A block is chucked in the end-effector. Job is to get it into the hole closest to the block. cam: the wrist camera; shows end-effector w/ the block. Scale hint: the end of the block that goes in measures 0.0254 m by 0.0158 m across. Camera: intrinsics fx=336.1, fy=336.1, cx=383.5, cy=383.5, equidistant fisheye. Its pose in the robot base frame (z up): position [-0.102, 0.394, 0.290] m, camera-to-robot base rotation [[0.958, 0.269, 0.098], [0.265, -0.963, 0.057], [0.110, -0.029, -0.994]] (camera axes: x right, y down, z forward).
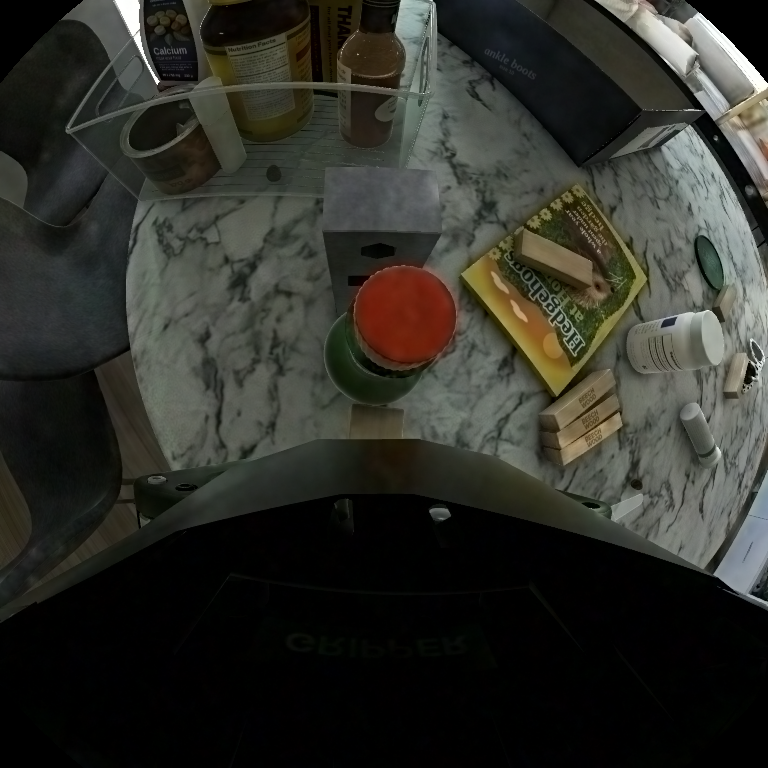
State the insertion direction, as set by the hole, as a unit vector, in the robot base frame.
[-0.29, 0.96, 0.00]
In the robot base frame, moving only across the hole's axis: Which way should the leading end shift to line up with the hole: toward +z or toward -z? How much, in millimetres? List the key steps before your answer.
Move to the right ≈ -0.1 mm, along [0.95, 0.29, 0.08]
Move away from the viewer ≈ 4.6 mm, along [0.08, 0.02, -1.00]
z: -0.1 × 0.08 + 4.6 × -1.0 = -4.6 mm
=> 4.6 mm -z
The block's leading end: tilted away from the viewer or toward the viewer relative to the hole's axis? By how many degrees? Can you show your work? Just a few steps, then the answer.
If it were straight, the block would be seen about 93° from end-on
It's seen about 82° from end-on
Its back end leans 93 - 82 = 11° toward the viewer, so its leading end points away from the viewer
=> 11° away
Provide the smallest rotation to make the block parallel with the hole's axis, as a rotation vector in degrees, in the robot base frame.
[9, 3, 7]
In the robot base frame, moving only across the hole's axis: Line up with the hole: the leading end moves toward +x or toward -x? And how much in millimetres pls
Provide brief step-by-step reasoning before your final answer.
Move to the right ≈ -0.1 mm, along [0.95, 0.29, 0.08]
Move away from the viewer ≈ 4.6 mm, along [0.08, 0.02, -1.00]
x: -0.1 × 0.95 + 4.6 × 0.08 = 0.3 mm
=> 0.3 mm +x
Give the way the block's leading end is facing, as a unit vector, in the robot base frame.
[-0.17, 0.97, -0.17]
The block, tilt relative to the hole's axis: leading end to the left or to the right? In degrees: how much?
6° right
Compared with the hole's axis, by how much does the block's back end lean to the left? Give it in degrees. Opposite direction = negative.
6
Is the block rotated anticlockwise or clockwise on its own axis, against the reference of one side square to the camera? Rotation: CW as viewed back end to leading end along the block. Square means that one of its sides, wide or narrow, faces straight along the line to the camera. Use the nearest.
clockwise
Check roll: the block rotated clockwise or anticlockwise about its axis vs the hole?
clockwise
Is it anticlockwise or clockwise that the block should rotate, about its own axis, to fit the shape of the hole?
anticlockwise
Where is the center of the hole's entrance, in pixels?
(372, 280)
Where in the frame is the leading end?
(375, 407)
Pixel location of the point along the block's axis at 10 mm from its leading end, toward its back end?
(374, 428)
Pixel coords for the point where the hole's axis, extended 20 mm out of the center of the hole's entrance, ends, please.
(373, 317)
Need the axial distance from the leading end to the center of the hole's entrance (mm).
65.3
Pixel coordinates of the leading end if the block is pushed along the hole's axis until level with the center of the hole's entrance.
(372, 277)
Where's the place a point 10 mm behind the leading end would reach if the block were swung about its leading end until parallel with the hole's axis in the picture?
(376, 428)
